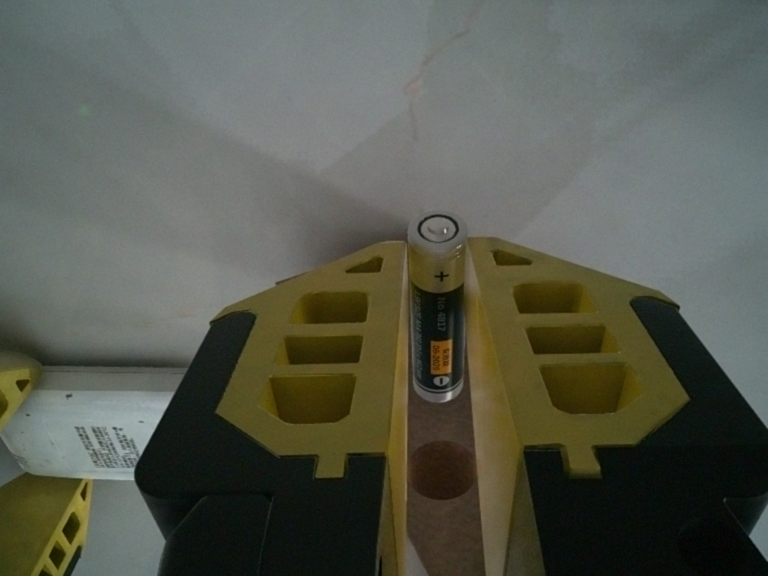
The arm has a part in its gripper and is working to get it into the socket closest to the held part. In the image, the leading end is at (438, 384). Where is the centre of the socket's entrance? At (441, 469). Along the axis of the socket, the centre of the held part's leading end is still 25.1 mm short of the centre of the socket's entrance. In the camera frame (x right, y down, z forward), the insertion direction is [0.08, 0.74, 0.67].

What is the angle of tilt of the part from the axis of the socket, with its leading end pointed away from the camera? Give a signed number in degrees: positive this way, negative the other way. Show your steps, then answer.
If it were straight, the part would be seen about 41° from end-on
It's seen about 36° from end-on
Its back end leans 41 - 36 = 5° nearer to the camera, so its leading end points further from the camera
Answer: 5
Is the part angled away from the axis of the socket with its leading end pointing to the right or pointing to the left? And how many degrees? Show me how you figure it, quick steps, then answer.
Leading end at (438, 384)
30 mm back along its center line: (438, 284)
If it were straight, that would be at (432, 274)
The difference has a component of 4.8 px to the right
At about 5.56 px/mm, that's 4.8 / 5.56 = 0.9 mm
Its back end leans asin(0.9 / 30) = 2° that way, so its leading end points to the left
Answer: Left, 2°
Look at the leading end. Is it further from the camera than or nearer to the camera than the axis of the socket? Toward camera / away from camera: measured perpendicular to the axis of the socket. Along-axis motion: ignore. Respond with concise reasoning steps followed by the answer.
Leading end at (438, 384), socket at (441, 469)
Gap along the axis ≈ 25.1 mm
Pushed straight in, it lands at (441, 457)
Its miss has a component of 11.7 px further from the camera
Scale that way ≈ 3.7 px/mm
Offset = 11.7 / 3.7 = 3.2 mm
Answer: Further
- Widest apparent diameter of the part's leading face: 50 px
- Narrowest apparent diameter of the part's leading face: 40 px
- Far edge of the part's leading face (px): (437, 364)
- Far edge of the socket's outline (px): (440, 440)
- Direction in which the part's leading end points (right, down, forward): [0.05, 0.68, 0.73]
